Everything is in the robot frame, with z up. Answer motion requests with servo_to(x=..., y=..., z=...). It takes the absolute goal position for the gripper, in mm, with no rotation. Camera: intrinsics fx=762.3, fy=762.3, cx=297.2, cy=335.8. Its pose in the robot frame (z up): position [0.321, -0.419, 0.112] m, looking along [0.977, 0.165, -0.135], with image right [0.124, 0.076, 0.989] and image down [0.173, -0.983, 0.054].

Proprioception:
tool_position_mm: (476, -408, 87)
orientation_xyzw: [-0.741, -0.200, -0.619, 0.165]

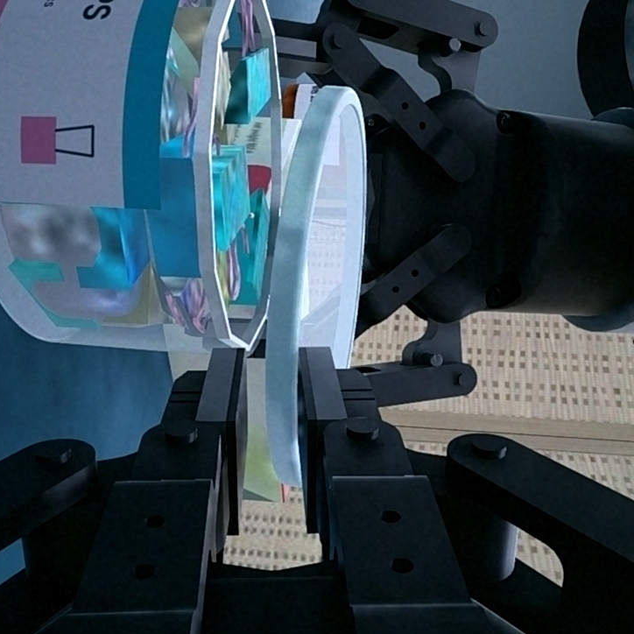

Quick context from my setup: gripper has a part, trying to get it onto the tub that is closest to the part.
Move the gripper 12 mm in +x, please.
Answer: servo_to(x=488, y=-408, z=87)

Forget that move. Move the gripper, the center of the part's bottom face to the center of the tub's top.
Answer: servo_to(x=470, y=-379, z=70)
